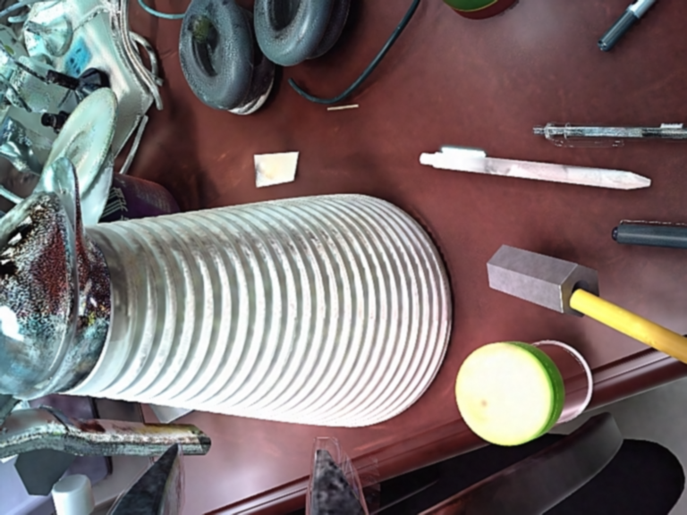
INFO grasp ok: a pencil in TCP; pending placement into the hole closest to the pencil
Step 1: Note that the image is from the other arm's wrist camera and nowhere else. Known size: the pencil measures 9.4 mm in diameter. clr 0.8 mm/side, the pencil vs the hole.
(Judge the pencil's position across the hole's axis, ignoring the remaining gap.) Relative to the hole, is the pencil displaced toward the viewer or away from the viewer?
Toward the viewer

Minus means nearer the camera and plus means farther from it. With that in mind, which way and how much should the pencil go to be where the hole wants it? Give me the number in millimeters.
+4.2 mm

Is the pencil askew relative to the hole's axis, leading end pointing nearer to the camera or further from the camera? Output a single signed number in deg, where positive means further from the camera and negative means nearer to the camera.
-12

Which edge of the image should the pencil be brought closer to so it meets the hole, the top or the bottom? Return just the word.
top
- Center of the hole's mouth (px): [580, 291]
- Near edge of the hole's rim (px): [572, 288]
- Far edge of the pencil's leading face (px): [581, 299]
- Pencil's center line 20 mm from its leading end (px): [615, 316]
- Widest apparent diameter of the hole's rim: 24 px
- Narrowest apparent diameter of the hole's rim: 16 px
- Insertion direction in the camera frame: [-0.45, -0.19, 0.87]
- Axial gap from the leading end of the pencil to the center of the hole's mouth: 2.9 mm
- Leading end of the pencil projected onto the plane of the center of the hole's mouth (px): [571, 296]
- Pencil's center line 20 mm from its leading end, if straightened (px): [612, 309]
